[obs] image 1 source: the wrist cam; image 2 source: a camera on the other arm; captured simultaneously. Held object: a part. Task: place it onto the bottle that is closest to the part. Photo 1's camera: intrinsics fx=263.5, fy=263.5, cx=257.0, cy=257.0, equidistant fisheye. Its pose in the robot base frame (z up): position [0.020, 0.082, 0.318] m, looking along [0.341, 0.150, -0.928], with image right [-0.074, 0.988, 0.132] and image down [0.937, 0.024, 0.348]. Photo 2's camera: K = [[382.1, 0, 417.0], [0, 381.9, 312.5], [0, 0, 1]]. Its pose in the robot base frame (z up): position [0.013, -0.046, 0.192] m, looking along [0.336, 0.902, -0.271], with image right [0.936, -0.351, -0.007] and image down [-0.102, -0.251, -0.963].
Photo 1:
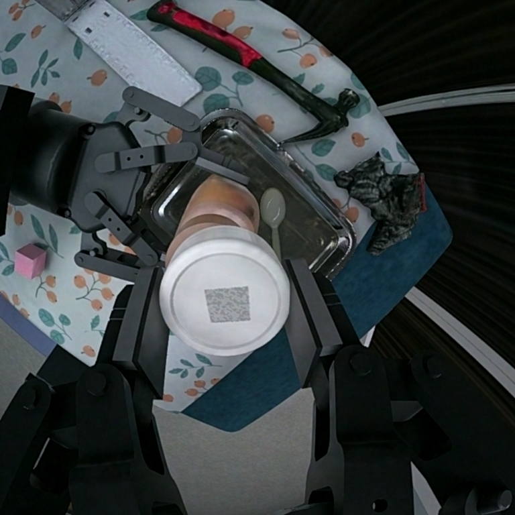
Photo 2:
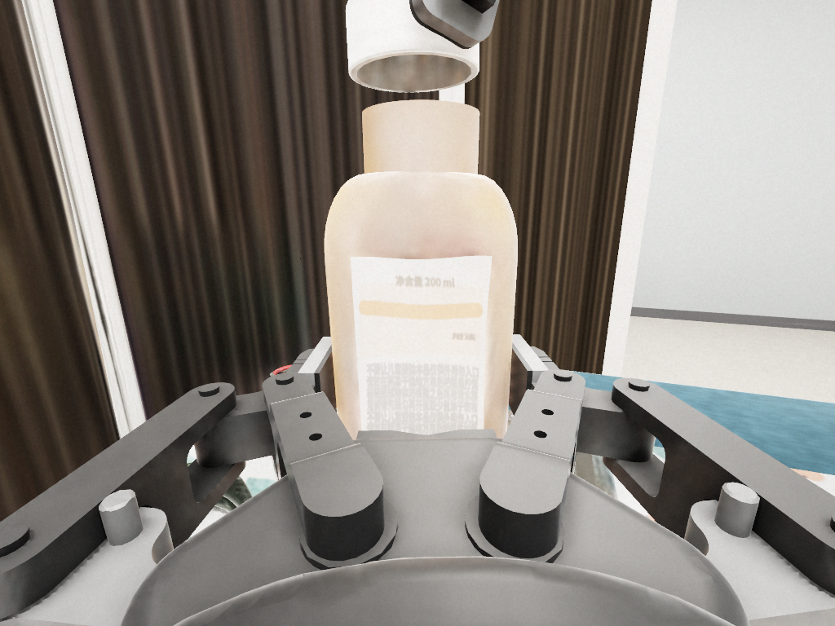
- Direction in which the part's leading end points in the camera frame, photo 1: [-0.13, -0.33, 0.94]

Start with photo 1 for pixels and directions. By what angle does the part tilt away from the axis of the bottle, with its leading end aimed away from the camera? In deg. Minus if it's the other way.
+1.2
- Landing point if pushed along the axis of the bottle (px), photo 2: [414, 118]
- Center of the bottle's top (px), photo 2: [420, 115]
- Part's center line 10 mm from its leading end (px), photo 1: [225, 294]
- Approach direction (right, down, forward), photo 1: [-0.13, -0.35, 0.93]
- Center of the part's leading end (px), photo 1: [224, 281]
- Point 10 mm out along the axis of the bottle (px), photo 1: [209, 277]
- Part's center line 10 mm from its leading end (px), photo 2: [413, 39]
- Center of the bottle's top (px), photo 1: [210, 267]
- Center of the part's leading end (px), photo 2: [414, 75]
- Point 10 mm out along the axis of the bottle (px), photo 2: [420, 79]
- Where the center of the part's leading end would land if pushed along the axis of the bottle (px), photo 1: [224, 267]
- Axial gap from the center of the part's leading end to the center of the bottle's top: 12.7 mm

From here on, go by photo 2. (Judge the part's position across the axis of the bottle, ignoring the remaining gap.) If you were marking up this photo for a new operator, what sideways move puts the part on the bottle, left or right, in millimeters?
Right, 2.0 mm

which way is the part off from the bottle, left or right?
left
